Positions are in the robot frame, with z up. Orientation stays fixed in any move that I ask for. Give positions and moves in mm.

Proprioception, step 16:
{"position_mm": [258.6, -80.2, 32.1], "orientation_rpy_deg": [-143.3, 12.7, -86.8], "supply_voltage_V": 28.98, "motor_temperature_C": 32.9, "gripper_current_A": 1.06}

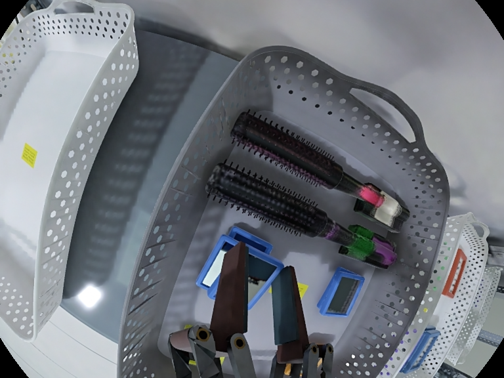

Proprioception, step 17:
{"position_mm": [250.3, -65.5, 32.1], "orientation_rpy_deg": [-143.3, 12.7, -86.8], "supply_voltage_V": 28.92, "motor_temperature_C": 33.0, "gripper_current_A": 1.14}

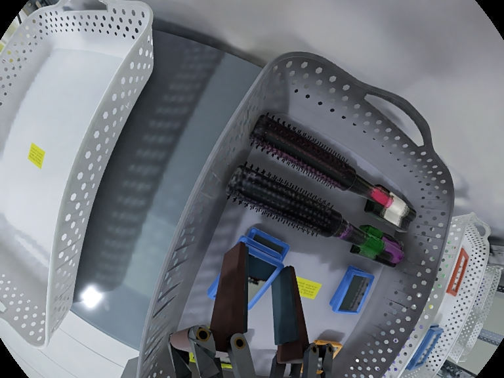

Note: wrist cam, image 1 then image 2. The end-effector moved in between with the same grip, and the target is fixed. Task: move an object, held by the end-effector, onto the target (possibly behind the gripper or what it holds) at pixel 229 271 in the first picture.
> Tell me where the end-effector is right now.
[250.3, -65.5, 32.1]
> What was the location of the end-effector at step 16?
[258.6, -80.2, 32.1]
